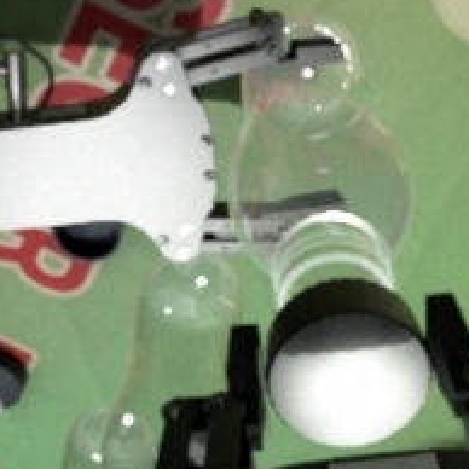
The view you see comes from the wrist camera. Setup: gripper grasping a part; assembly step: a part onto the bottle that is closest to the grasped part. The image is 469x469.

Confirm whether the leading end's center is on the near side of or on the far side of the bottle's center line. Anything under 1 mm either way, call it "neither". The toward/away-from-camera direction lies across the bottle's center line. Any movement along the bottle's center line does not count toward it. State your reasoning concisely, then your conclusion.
Leading end at [344, 346], bottle at [336, 305]
Gap along the axis ≈ 21.4 mm
Pushed straight on, it lands at [337, 300]
Its miss has a component of 4.7 px to the near side
Scale that way ≈ 2.87 px/mm
Offset = 4.7 / 2.87 = 1.6 mm
Final answer: Near side

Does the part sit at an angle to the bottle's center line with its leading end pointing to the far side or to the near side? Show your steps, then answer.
Leading end at [344, 346]
10 mm back along its center line: [347, 366]
If it were straight, that would be at [348, 371]
The difference has a component of 4.4 px to the near side
At about 3.03 px/mm, that's 4.4 / 3.03 = 1.5 mm
Its tail end leans asin(1.5 / 10) = 9° that way, so its leading end points to the far side
Final answer: Far side

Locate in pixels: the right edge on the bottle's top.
[395, 295]

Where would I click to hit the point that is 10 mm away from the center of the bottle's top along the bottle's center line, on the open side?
[339, 326]
